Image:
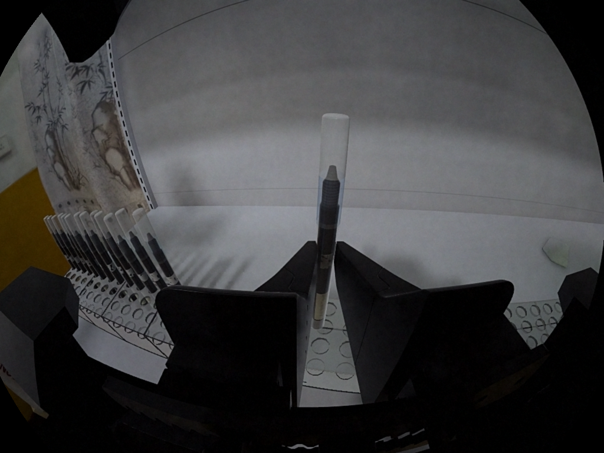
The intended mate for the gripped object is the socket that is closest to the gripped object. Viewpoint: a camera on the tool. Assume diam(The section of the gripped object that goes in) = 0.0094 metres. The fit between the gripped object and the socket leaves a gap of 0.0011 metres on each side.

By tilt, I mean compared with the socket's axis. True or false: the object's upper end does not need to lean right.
true

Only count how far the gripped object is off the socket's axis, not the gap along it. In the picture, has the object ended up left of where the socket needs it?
Yes

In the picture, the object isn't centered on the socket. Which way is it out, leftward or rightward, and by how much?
Leftward, 5.0 mm

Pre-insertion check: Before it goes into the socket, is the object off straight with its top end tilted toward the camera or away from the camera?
Its top end is tilted 2° toward the camera.

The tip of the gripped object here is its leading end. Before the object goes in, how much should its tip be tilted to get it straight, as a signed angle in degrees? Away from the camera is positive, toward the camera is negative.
-2°
